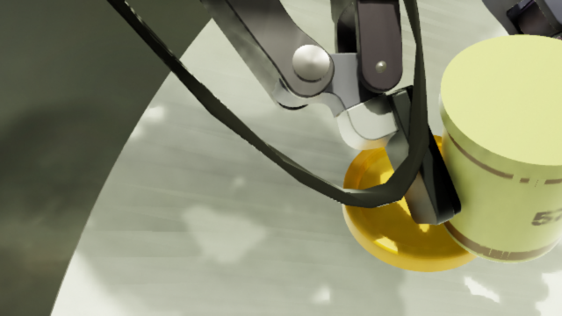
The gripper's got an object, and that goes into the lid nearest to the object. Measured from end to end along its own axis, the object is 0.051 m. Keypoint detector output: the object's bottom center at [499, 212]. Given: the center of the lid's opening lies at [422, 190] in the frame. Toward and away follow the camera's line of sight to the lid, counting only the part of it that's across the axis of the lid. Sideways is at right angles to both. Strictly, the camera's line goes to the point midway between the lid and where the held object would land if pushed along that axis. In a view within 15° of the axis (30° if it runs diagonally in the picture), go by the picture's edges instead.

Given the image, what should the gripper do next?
Move the object 24.3 mm left and 1.0 mm away from the camera. Then guide it straight in.
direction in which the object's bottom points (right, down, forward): [0.07, 0.65, 0.76]
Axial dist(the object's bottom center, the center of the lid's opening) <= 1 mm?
yes
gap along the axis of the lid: 0.8 mm
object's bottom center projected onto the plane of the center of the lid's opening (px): [499, 214]
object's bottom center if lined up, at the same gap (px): [422, 189]
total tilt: 2°
